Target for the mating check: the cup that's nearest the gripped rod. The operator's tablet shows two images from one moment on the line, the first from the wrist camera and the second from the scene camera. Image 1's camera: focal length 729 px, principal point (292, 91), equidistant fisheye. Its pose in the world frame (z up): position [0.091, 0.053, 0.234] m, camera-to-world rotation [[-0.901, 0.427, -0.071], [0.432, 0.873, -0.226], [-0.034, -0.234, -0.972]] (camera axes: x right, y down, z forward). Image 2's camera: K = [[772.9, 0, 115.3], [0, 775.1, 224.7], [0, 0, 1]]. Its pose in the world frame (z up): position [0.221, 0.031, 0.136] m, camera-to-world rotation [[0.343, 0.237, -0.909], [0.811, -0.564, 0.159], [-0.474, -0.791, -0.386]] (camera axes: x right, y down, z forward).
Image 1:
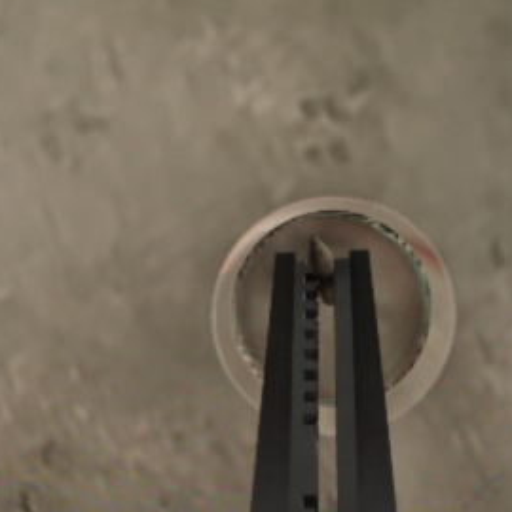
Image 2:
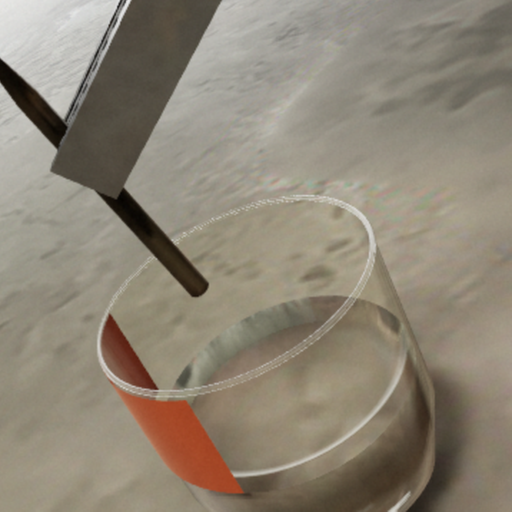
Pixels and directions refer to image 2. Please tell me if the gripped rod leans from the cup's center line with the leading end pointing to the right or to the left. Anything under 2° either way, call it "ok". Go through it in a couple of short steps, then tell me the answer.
Leading end at (200, 290)
50 mm back along its center line: (31, 102)
If it were straight, that would be at (75, 69)
The difference has a component of 54.7 px to the left
At about 5.8 px/mm, that's 54.7 / 5.8 = 9.4 mm
Its rear end leans asin(9.4 / 50) = 11° that way, so its leading end points to the right
=> Right
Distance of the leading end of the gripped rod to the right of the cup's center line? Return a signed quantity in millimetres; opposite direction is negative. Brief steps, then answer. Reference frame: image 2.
Leading end at (200, 290), cup at (226, 283)
Gap along the axis ≈ 1.4 mm
Pushed straight in, it lands at (203, 295)
Its miss has a component of 25.2 px to the left
Scale that way ≈ 5.08 px/mm
Offset = 25.2 / 5.08 = 5.0 mm
=> -5.0
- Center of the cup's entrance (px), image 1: (334, 317)
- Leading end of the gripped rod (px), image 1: (331, 297)
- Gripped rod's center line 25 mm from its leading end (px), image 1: (326, 280)
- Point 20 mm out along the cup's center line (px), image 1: (336, 324)
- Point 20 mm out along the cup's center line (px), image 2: (181, 202)
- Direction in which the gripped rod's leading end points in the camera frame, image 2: [0.63, 0.68, 0.38]
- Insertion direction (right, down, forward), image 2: [0.47, 0.79, 0.39]
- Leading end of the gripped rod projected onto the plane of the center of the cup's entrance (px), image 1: (330, 296)
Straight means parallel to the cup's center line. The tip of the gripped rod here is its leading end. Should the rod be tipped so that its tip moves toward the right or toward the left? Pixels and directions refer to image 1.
Its tip should move toward the left.
